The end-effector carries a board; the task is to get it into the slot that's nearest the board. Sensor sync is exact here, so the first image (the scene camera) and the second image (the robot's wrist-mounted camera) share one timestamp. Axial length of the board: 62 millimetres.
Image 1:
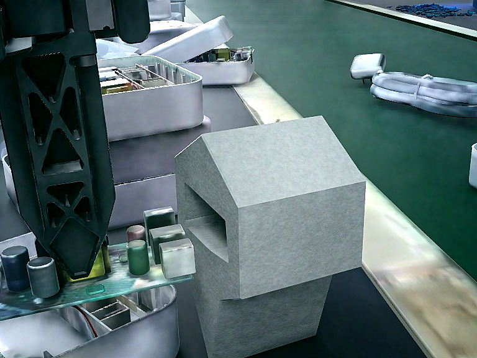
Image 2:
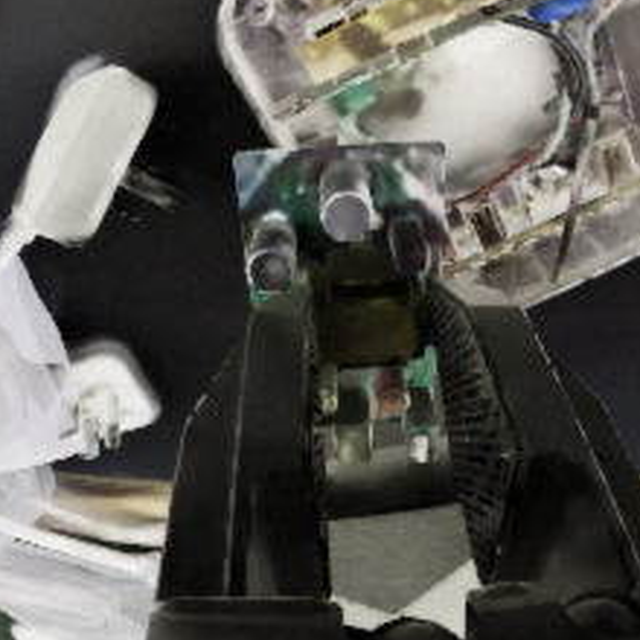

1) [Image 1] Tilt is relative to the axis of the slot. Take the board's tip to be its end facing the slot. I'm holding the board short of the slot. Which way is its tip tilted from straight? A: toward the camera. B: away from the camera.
A

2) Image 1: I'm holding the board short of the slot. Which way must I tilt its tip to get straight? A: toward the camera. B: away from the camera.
B

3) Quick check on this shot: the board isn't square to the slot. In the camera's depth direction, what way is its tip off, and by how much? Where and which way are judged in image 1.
Toward the camera, 9°

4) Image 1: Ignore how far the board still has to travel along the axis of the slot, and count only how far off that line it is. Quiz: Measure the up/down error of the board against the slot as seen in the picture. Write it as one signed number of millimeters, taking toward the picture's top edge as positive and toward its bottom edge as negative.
-5 mm

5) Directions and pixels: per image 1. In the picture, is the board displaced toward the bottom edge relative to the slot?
Yes

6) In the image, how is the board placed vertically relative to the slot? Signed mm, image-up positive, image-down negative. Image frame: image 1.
-5 mm

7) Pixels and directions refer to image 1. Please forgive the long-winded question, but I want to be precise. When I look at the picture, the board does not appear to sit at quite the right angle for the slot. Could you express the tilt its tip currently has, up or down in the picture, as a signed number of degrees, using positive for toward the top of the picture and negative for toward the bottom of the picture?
-2°

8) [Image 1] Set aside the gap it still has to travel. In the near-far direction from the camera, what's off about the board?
It's too near the camera.

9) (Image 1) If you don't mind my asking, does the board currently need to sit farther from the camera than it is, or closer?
farther

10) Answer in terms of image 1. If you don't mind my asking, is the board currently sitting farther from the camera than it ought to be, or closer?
closer
